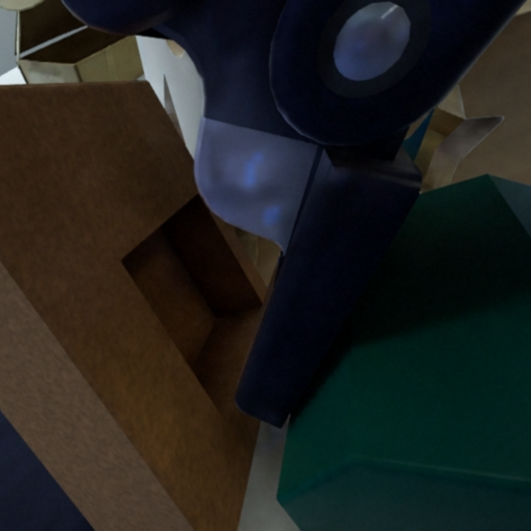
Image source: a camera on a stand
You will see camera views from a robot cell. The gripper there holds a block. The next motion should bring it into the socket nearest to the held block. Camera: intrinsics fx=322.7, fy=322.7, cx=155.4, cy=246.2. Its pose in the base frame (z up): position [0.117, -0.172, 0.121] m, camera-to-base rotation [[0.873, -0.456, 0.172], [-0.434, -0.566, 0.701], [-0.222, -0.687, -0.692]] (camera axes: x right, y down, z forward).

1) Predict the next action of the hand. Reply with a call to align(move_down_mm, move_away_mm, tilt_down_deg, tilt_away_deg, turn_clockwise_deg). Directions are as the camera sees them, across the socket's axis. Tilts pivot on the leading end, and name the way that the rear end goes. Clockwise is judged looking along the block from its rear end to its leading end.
align(-22.3, 8.9, -6, 3, 8)
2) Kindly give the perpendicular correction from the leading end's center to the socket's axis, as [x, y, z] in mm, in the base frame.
[12.6, 20.0, 4.1]
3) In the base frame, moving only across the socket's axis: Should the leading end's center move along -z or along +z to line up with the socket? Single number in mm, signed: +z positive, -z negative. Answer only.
4
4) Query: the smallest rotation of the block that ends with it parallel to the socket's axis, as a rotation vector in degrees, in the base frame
[-3, 1, 6]
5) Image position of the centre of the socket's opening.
(210, 289)
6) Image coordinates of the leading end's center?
(319, 390)
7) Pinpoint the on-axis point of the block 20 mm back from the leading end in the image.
(494, 396)
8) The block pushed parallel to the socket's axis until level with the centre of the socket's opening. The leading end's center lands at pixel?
(214, 399)
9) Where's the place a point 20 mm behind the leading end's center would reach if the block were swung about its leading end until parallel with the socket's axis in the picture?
(486, 377)
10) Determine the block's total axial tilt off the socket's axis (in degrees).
7°
